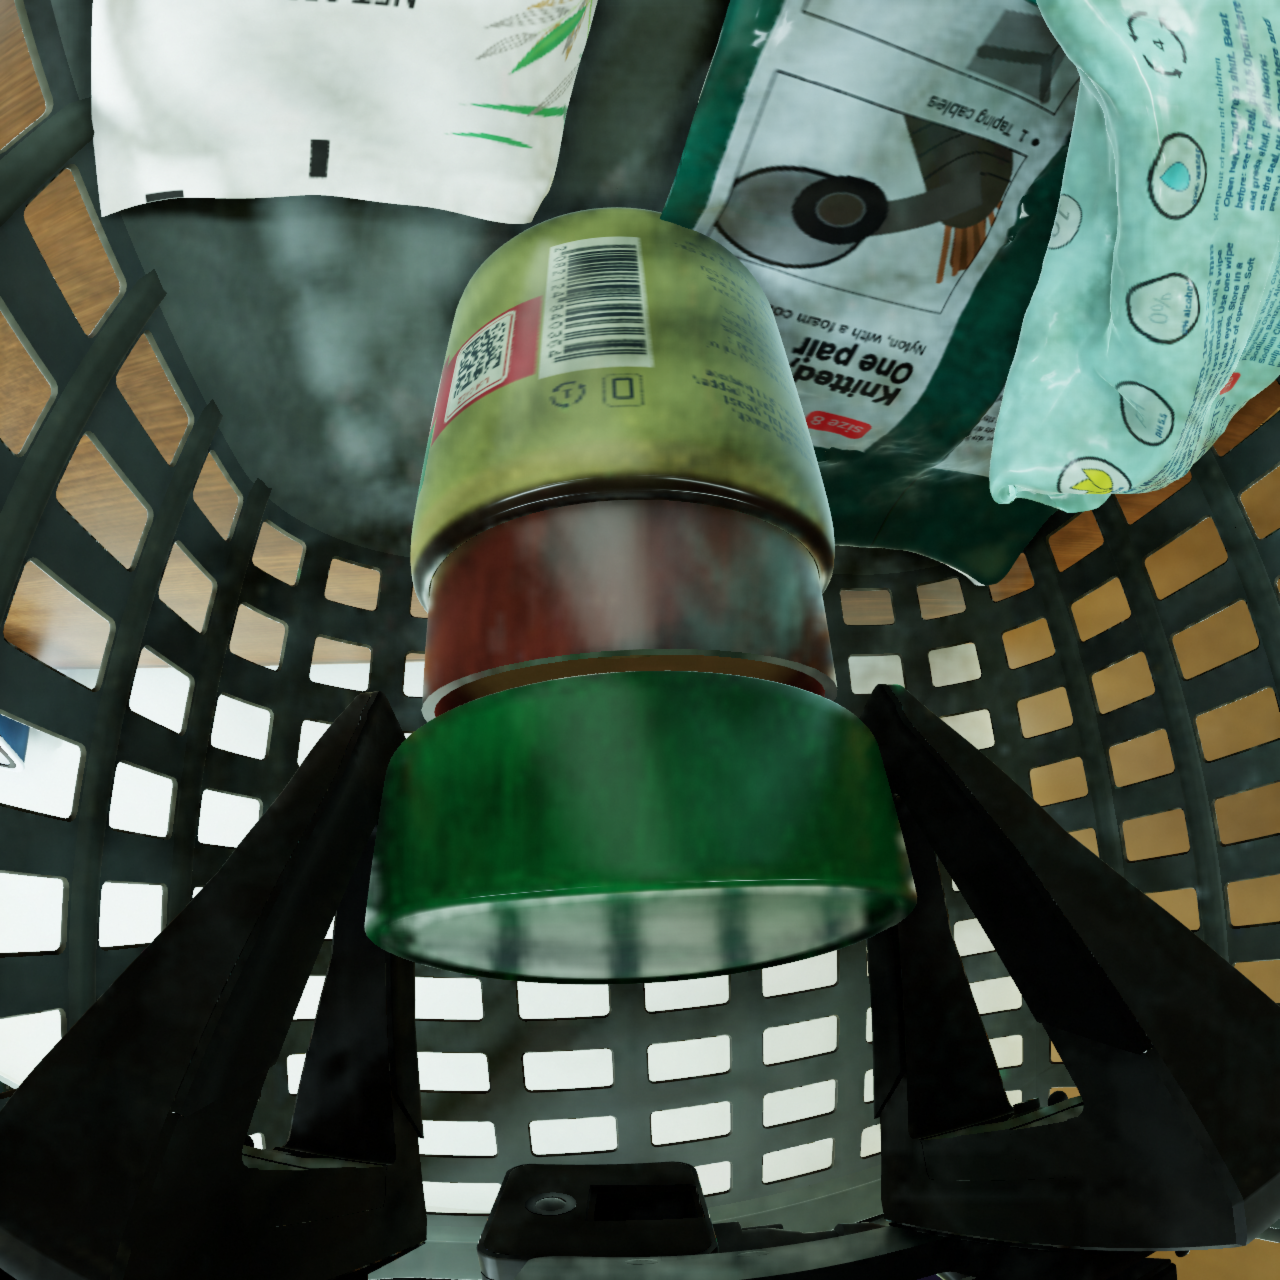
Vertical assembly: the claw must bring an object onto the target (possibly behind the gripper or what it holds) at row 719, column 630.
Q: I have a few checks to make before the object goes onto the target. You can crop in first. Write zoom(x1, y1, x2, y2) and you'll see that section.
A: zoom(260, 280, 990, 1010)
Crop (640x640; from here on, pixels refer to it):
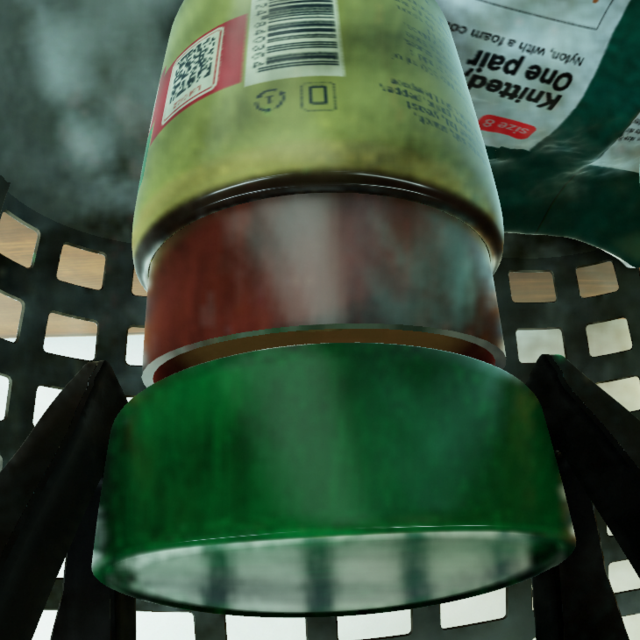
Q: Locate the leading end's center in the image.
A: (328, 464)
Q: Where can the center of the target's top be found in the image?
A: (324, 385)
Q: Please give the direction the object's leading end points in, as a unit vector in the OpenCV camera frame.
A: [-0.05, -0.79, 0.61]
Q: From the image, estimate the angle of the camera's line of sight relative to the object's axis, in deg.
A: 68
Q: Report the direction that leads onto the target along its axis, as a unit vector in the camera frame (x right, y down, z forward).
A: [-0.05, -0.93, 0.35]
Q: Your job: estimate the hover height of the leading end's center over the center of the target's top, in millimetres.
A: 13.2
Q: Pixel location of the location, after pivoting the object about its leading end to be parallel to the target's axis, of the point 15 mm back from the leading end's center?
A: (333, 560)
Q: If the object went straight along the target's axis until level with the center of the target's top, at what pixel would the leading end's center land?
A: (324, 382)
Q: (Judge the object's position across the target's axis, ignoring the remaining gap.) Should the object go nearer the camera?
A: No
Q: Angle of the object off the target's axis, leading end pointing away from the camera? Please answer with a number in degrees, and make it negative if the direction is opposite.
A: 17
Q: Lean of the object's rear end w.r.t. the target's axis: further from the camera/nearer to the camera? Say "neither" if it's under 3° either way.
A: Nearer
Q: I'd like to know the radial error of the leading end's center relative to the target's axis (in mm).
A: 2.4
